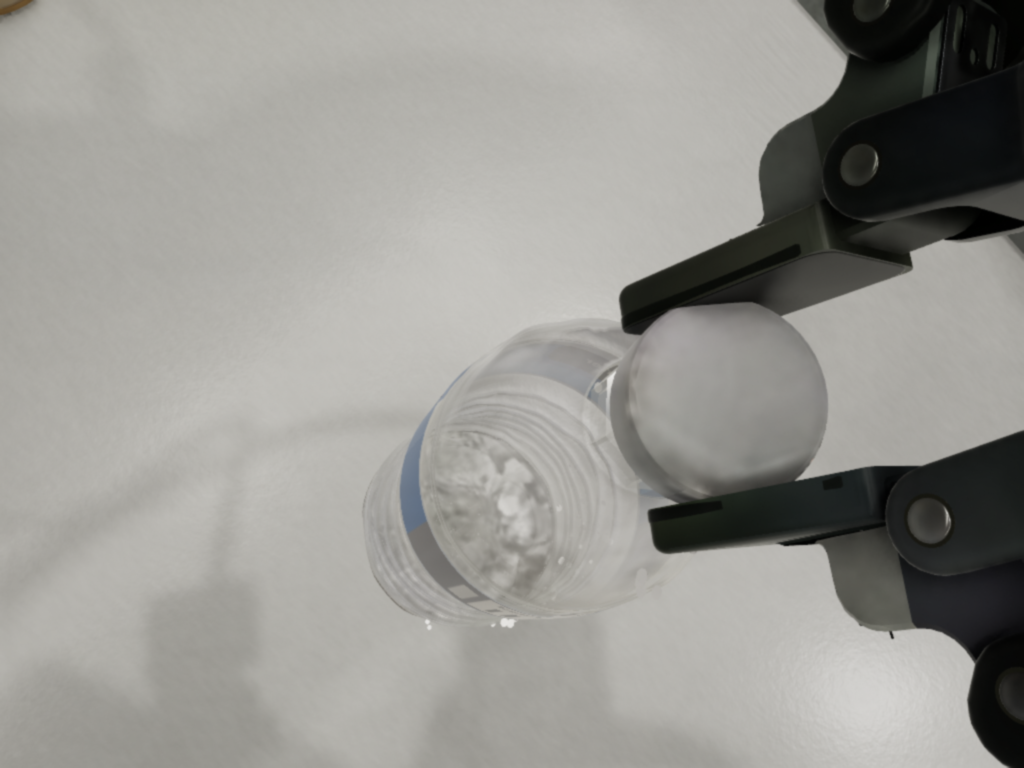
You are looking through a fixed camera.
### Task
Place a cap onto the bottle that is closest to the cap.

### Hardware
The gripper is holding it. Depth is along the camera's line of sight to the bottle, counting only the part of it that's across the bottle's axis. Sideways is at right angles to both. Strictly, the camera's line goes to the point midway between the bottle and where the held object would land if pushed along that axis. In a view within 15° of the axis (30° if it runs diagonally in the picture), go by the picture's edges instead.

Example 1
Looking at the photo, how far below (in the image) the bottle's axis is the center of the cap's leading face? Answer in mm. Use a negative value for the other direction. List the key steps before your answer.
Leading end at (703, 411), bottle at (672, 414)
Gap along the axis ≈ 11.6 mm
Pushed straight on, it lands at (673, 426)
Its miss has a component of 11.8 px toward the bottom of the picture
Scale that way ≈ 6.19 px/mm
Offset = 11.8 / 6.19 = 1.9 mm
Final answer: 1.9
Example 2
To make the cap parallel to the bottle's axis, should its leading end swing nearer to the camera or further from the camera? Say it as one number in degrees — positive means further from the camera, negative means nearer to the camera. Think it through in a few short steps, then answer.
Leading end at (703, 411)
10 mm back along its center line: (725, 398)
If it were straight, that would be at (733, 396)
The difference has a component of 7.2 px nearer to the camera
At about 6.26 px/mm, that's 7.2 / 6.26 = 1.2 mm
Its tail end leans asin(1.2 / 10) = 7° that way, so its leading end points further from the camera
Final answer: -7
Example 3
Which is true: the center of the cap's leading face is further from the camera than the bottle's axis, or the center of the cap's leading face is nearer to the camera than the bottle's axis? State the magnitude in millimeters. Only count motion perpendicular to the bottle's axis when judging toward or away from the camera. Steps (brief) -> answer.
Leading end at (703, 411), bottle at (672, 414)
Gap along the axis ≈ 11.6 mm
Pushed straight on, it lands at (673, 426)
Its miss has a component of 5.3 px nearer to the camera
Scale that way ≈ 5.58 px/mm
Offset = 5.3 / 5.58 = 0.9 mm
Final answer: Nearer, 0.9 mm
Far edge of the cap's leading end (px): (783, 370)
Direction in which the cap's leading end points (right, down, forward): [-0.13, 0.22, 0.97]
